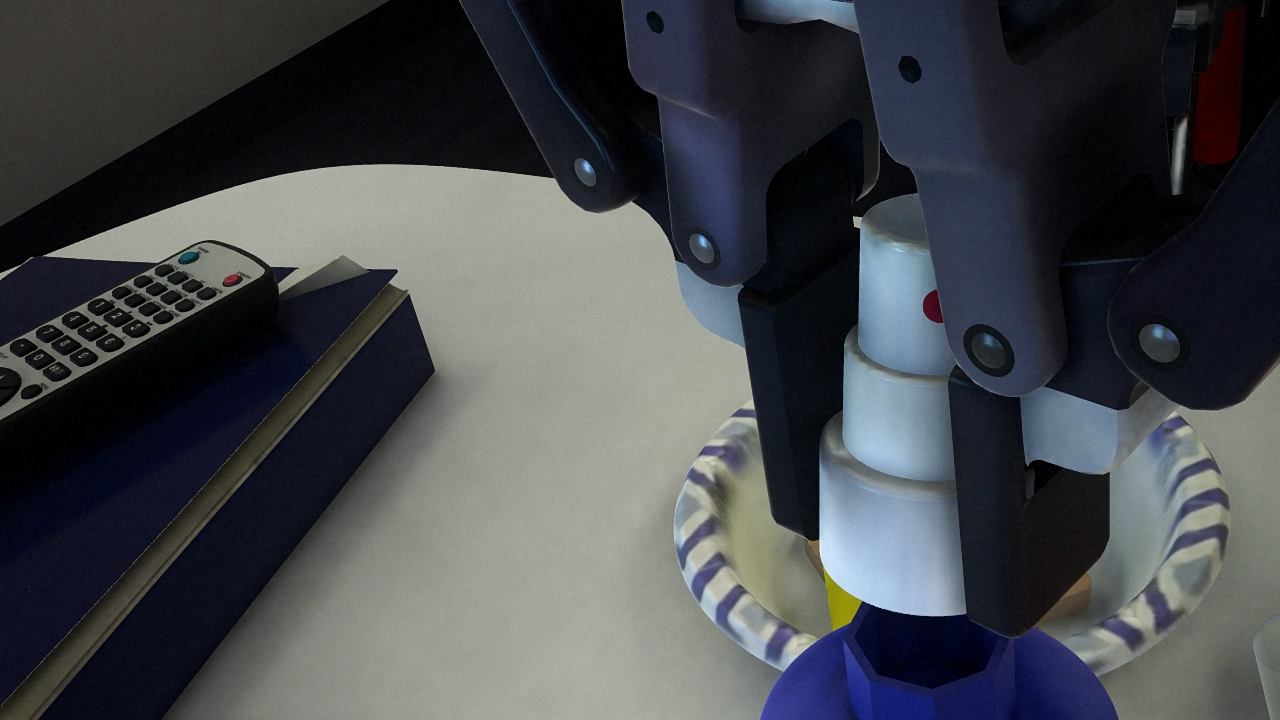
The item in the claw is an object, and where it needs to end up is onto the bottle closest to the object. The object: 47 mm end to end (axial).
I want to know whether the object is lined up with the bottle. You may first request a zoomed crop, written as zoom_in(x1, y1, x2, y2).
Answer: zoom_in(570, 130, 1160, 720)
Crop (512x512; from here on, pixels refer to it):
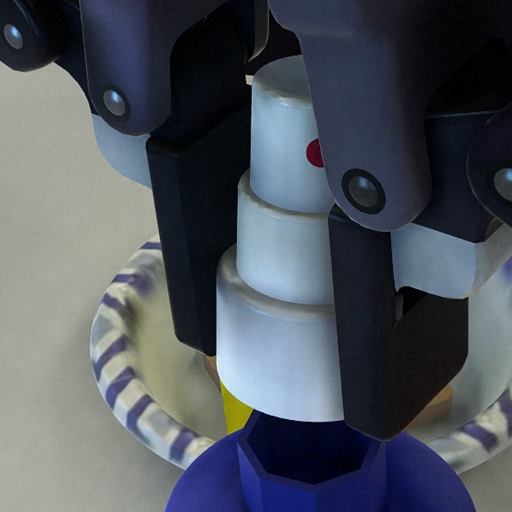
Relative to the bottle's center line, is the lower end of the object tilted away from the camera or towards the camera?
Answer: Towards
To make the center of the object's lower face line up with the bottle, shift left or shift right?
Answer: Left
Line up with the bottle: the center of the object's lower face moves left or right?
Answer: Left
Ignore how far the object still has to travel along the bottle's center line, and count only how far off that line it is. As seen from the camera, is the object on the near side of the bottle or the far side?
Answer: far
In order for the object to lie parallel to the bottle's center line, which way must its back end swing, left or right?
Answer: Left
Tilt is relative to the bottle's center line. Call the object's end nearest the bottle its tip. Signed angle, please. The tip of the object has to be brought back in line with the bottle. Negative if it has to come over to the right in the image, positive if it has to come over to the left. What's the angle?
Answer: -5.3°
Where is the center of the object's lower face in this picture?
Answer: (309, 366)
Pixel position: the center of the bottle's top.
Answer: (309, 436)
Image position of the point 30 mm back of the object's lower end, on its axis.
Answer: (314, 187)
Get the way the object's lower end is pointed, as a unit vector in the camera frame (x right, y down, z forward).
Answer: [0.07, 0.89, 0.46]
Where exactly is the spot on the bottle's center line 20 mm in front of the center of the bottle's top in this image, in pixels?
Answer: (301, 339)
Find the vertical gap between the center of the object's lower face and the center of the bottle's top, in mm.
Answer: 12.9 mm
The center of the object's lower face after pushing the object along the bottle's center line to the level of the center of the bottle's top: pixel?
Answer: (314, 428)
